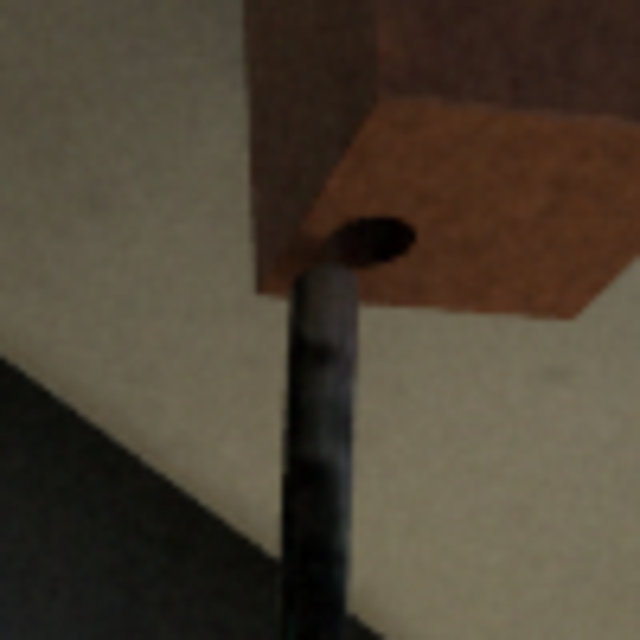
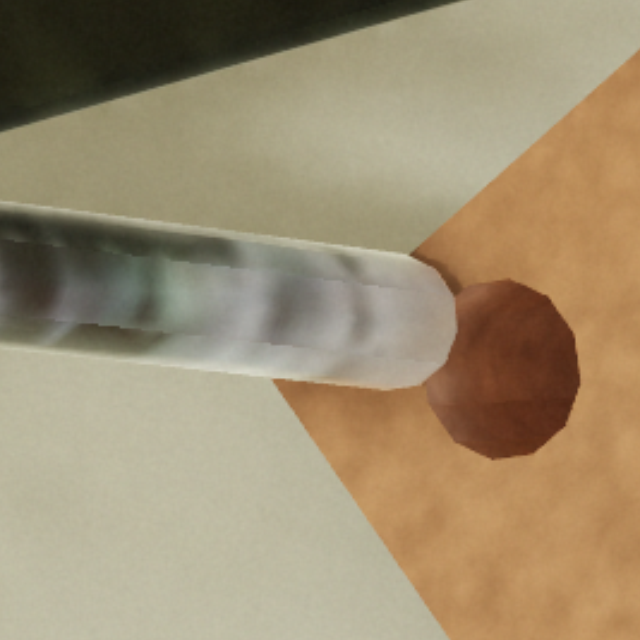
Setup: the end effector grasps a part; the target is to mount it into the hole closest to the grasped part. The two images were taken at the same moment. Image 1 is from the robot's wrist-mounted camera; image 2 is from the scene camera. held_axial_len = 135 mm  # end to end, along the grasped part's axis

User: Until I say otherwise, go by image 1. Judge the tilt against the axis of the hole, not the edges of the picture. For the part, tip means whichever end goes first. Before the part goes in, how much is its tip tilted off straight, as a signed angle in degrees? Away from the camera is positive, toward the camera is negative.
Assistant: +3°
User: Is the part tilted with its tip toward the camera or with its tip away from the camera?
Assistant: It's tilted 3° with its tip away from the camera.
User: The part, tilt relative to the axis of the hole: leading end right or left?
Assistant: right
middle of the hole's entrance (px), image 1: [369, 242]
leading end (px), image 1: [325, 277]
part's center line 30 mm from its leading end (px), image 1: [317, 520]
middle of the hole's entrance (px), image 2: [501, 369]
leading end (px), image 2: [407, 323]
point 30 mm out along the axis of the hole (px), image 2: [262, 380]
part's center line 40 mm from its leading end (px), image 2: [54, 284]
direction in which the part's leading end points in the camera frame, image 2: [0.48, 0.07, 0.88]
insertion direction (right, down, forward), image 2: [0.44, 0.00, 0.90]
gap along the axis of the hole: 3.7 mm
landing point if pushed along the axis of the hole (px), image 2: [436, 322]
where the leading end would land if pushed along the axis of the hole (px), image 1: [323, 248]
